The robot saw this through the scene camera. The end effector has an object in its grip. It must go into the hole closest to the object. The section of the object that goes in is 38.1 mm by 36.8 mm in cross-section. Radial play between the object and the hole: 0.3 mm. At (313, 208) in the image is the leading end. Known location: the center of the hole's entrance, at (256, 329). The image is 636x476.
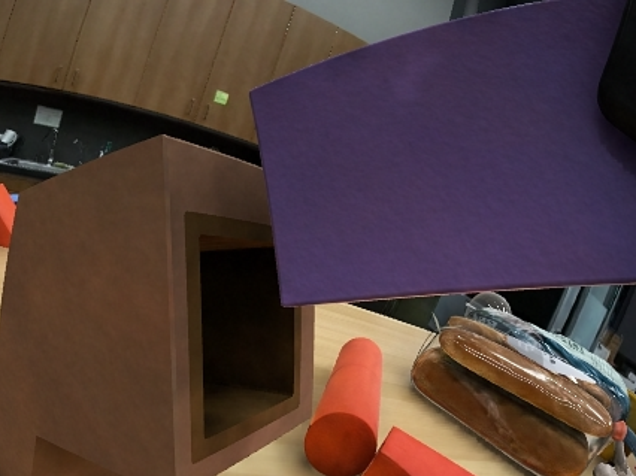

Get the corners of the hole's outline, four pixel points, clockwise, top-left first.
(198, 234), (293, 245), (293, 396), (204, 440)
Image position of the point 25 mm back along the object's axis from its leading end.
(437, 183)
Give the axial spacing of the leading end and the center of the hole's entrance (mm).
14.8 mm
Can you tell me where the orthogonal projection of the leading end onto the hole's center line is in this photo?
(318, 334)
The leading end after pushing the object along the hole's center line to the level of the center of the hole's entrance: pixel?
(249, 214)
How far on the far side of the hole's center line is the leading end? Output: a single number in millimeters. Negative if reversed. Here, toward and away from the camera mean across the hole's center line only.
-0.9
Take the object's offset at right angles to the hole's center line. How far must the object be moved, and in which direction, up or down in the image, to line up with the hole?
24.9 mm down
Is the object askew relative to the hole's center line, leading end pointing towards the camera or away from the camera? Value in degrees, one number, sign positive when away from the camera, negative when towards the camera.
1
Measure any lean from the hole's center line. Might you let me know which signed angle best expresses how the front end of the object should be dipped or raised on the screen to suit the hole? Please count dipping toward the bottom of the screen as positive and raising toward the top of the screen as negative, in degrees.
-7°
